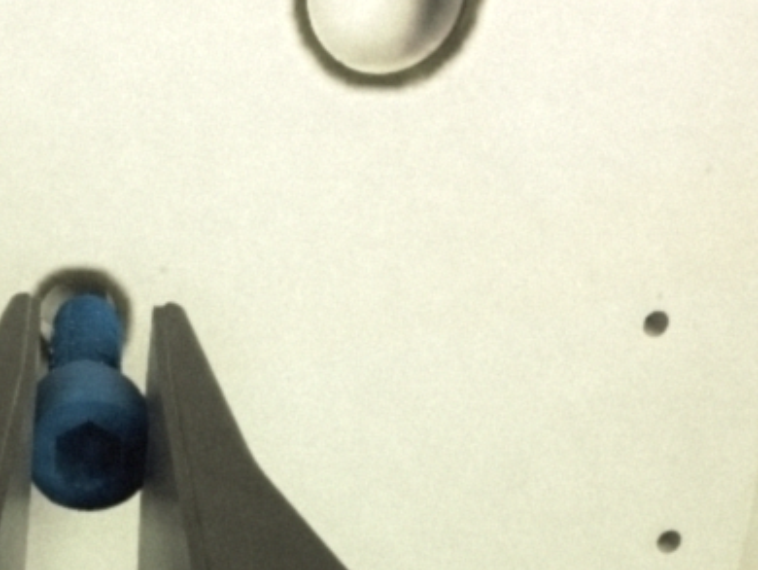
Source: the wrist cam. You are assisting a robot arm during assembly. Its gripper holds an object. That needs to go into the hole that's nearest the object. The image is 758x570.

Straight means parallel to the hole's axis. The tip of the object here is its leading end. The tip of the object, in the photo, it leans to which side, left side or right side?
right

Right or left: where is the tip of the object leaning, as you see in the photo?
right

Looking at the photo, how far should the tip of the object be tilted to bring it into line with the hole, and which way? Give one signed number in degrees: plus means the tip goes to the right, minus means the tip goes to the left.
-9°

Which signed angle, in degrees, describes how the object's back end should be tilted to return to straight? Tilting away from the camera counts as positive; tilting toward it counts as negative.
-6°

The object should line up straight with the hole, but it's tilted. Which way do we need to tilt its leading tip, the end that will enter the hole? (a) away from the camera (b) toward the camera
a

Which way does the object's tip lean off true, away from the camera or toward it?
Toward
